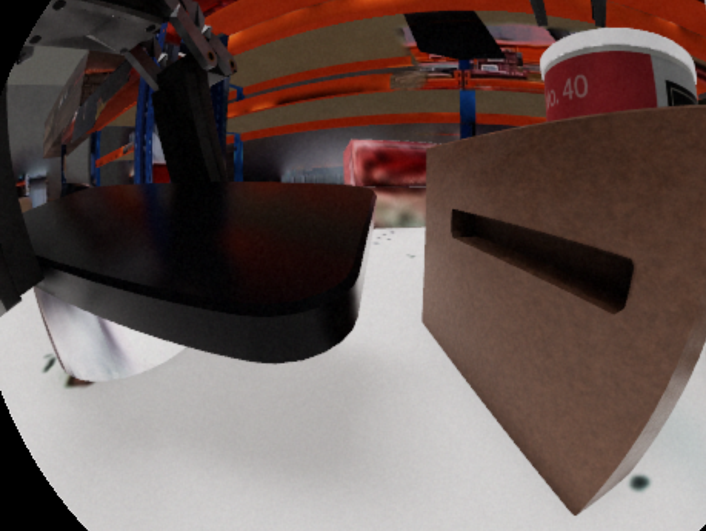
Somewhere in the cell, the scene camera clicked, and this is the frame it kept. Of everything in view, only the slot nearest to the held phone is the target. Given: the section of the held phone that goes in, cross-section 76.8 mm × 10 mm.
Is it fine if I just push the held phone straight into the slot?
Not yet. Swing the held phone's tail end 6.9° toward the bottom of the picture and 12.1° to the near side, pivoting on its leading end. Twist it 8.8° counterclockwise, as seen from its tail end. Move the held phone 3.6 mm toward the bottom of the picture and 2.0 mm to the far side. Then slide it straight in.
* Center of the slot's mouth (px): (510, 243)
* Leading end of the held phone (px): (370, 236)
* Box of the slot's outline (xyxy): [450, 208, 635, 319]
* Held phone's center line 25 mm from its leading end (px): (266, 229)
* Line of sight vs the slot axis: 52.9°
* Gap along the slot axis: 39.1 mm
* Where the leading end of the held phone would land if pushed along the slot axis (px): (513, 230)
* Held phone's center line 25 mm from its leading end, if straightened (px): (259, 241)
